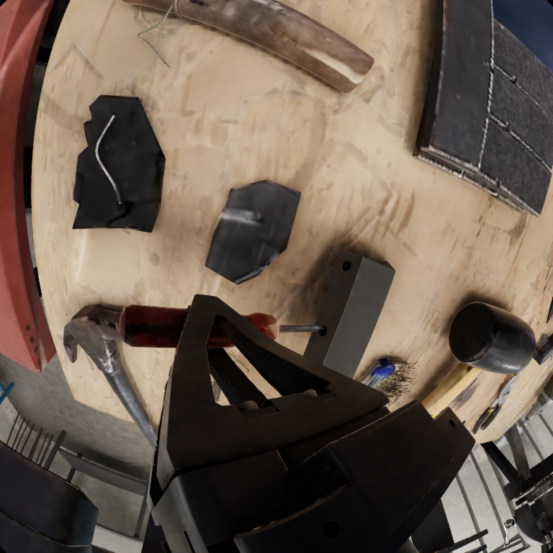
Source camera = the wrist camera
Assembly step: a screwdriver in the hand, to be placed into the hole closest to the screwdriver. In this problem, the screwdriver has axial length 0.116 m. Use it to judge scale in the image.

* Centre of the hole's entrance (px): (323, 330)
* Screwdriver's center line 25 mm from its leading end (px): (294, 328)
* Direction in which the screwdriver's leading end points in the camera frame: [0.79, 0.11, 0.60]
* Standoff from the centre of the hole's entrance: 2.8 mm
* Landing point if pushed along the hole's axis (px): (327, 328)
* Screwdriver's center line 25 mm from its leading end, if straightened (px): (293, 324)

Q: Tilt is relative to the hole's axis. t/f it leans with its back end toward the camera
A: true

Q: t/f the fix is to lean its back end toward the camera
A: false

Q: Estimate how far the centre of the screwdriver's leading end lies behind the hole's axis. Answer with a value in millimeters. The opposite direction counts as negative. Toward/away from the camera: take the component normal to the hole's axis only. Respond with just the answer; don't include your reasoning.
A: -3.4

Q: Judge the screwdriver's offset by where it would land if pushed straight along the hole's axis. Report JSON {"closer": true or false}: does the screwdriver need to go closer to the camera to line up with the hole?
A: {"closer": false}
